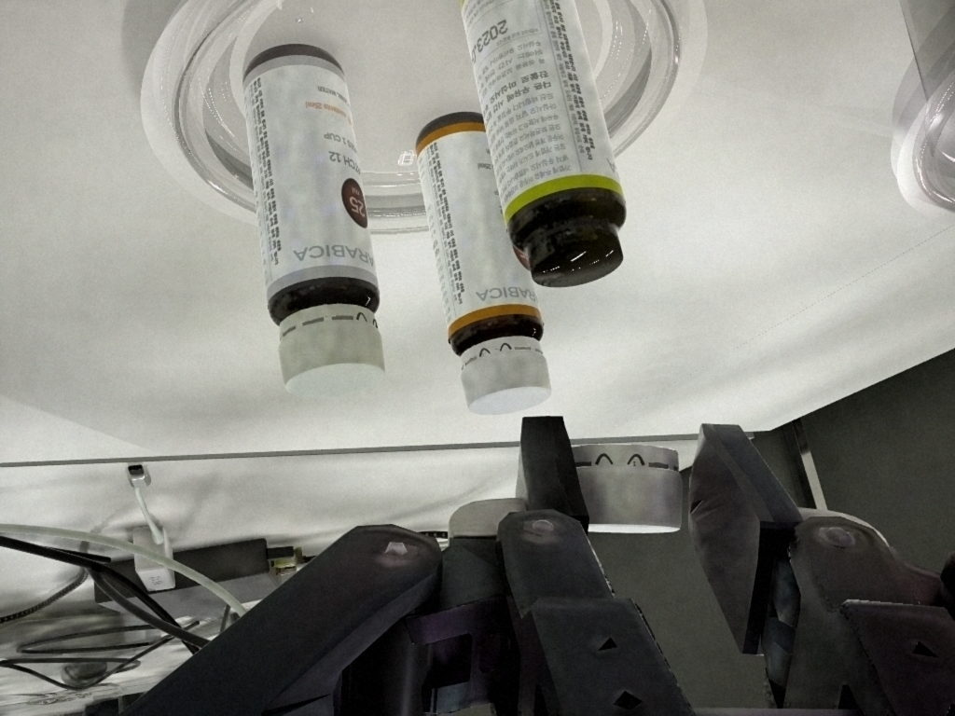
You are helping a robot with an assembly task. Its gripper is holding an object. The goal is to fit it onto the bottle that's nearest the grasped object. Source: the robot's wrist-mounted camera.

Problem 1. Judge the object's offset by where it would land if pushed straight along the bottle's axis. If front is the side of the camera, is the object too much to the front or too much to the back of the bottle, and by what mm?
Too much to the front, 6 mm.
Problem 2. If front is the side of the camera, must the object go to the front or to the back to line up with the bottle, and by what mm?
To the back, 6 mm.
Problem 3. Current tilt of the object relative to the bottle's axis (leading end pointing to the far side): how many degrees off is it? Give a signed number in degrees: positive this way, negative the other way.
-4.3
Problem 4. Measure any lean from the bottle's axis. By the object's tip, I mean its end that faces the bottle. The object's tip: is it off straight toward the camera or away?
Toward, by 4.3°.
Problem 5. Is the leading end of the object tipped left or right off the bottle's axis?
Right
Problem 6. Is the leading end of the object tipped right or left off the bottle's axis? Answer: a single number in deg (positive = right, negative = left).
12.8
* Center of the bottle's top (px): (577, 267)
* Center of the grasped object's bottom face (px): (618, 451)
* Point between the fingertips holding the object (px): (619, 472)
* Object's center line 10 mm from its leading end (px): (618, 508)
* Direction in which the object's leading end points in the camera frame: [0.03, -0.97, 0.22]
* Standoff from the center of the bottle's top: 39 mm
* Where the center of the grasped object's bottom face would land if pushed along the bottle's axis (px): (573, 255)
